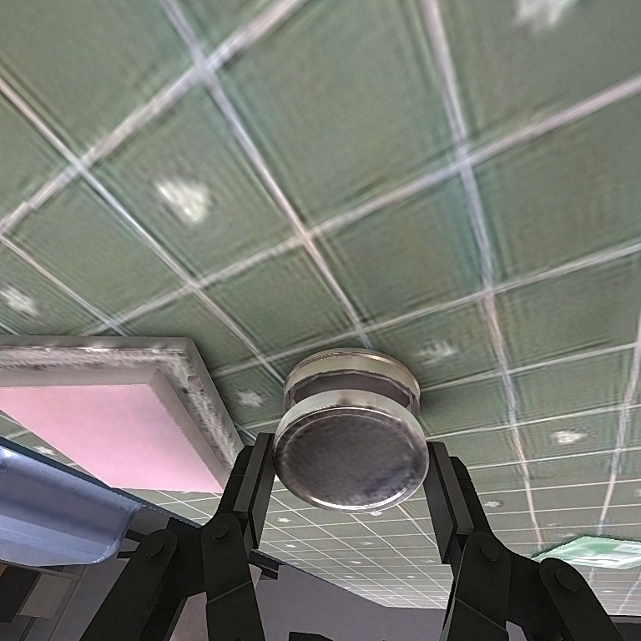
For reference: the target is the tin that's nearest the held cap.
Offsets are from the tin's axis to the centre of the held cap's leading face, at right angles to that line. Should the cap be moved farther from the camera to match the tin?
No
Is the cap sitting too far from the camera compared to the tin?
Yes
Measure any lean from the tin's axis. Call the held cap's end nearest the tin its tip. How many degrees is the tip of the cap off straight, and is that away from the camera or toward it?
16°, away from the camera
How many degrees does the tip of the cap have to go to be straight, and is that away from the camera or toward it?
16°, toward the camera
